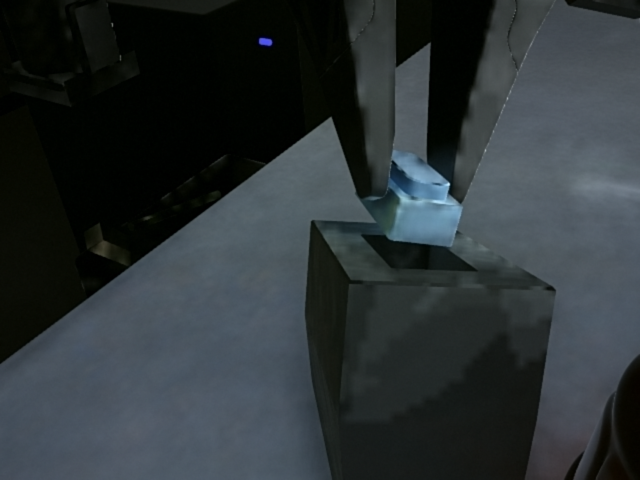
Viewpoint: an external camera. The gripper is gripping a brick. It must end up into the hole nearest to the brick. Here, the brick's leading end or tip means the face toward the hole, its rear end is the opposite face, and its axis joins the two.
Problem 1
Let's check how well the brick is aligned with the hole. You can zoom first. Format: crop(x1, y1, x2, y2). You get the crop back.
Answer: crop(300, 110, 500, 310)
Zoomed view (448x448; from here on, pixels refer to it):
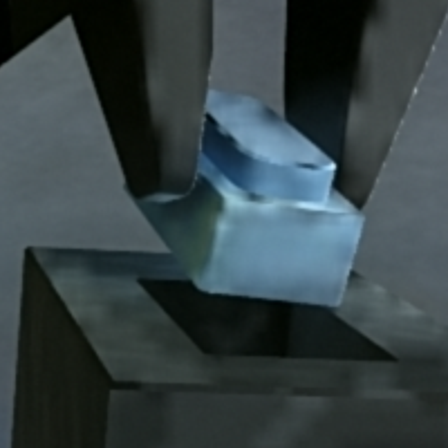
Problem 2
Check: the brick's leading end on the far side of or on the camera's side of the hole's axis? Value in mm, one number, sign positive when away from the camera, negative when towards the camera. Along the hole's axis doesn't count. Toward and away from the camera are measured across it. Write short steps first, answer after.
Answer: Leading end at [223, 242], hole at [254, 315]
Gap along the axis ≈ 4.2 mm
Pushed straight in, it lands at [220, 279]
Its miss has a component of 33.0 px away from the camera
Scale that way ≈ 1.82 px/mm
Offset = 33.0 / 1.82 = 18.1 mm
=> +18.1
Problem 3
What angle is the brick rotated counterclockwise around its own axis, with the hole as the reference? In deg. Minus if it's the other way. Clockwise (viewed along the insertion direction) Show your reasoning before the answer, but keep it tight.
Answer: Across its leading end, its midline runs from [157, 234] to [288, 250]
Matched to the hole, that would run from [155, 231] to [290, 253]
So it's rolled about 6° counterclockwise
=> +6
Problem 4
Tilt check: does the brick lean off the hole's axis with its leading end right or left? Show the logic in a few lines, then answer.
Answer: Leading end at [223, 242]
10 mm back along its center line: [245, 159]
If it were straight, that would be at [232, 154]
The difference has a component of 14.4 px right
At about 9.06 px/mm, that's 14.4 / 9.06 = 1.6 mm
Its rear end leans asin(1.6 / 10) = 9° that way, so its leading end points left
=> Left
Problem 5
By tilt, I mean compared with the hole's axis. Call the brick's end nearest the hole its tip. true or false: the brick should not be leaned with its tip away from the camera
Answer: true
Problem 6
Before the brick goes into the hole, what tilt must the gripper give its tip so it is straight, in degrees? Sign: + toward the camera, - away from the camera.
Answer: +9°
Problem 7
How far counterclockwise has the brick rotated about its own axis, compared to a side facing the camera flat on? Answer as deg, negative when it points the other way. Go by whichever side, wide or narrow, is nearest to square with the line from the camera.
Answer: +23
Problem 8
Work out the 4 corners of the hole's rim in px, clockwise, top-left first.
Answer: [133, 278], [292, 285], [402, 362], [204, 355]
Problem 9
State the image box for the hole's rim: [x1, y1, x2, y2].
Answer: [133, 278, 402, 362]
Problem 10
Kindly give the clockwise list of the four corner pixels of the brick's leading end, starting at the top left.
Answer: [121, 186], [243, 202], [341, 307], [199, 291]
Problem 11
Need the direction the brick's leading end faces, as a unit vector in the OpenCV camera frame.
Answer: [-0.20, 0.91, 0.37]
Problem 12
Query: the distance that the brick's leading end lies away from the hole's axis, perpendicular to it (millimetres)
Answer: 18.6 mm
